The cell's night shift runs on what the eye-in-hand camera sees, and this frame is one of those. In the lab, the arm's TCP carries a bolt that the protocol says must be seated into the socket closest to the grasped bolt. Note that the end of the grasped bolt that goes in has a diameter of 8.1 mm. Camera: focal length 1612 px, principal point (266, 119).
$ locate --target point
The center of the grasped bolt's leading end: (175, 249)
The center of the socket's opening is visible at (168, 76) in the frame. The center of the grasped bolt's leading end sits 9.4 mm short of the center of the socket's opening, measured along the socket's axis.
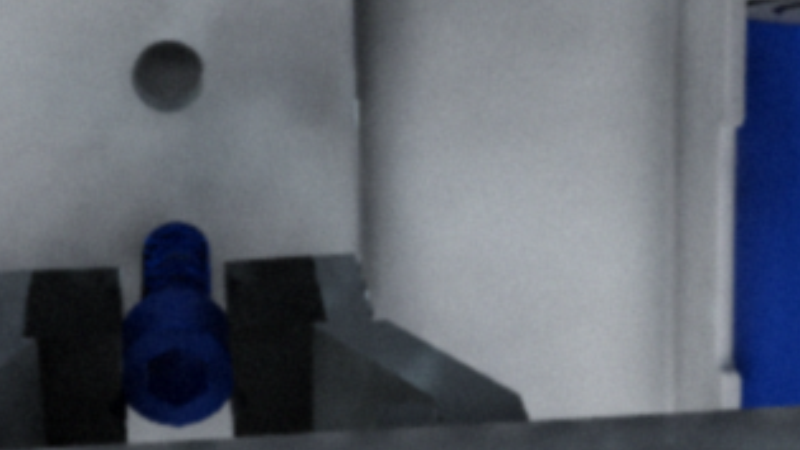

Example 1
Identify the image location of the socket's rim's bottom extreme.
(169, 111)
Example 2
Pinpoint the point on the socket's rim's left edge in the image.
(132, 76)
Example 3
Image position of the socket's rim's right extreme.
(204, 76)
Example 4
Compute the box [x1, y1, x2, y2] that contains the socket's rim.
[133, 41, 204, 111]
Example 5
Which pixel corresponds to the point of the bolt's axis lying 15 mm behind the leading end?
(176, 313)
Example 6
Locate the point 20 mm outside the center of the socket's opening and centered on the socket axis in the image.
(169, 101)
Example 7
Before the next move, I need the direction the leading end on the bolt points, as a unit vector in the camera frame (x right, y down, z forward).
[-0.06, -0.41, 0.91]
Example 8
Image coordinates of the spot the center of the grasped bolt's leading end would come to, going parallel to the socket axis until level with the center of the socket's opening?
(175, 230)
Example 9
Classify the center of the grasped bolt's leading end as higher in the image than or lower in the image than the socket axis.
Lower
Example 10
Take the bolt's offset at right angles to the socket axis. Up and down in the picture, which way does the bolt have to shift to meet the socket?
Up
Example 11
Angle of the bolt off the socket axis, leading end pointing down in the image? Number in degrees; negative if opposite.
-14.3
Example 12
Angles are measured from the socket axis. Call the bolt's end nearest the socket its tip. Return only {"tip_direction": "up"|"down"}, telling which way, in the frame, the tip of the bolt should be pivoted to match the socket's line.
{"tip_direction": "down"}
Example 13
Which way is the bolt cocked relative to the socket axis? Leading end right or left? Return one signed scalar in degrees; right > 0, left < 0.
0.3
